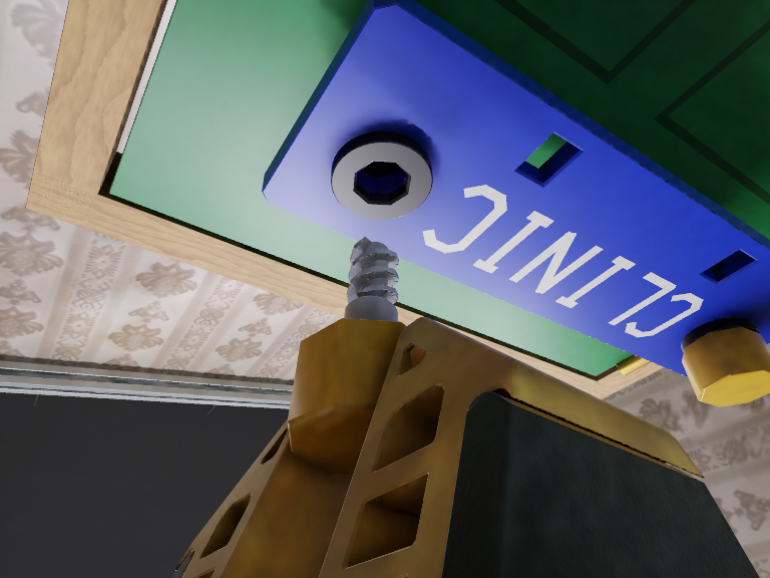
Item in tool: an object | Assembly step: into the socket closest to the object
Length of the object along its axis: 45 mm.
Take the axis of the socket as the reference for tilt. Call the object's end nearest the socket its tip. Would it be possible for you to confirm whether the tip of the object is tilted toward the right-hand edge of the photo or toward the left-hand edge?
It is tilted toward the right-hand edge.
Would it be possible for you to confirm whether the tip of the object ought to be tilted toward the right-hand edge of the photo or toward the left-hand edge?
It ought to be tilted toward the left-hand edge.
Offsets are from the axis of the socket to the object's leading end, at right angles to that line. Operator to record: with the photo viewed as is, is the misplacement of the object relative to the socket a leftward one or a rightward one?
Leftward
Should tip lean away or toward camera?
toward
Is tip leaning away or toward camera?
away
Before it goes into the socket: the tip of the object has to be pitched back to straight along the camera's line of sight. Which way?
Toward the lens
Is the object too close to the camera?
No.
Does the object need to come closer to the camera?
Yes.
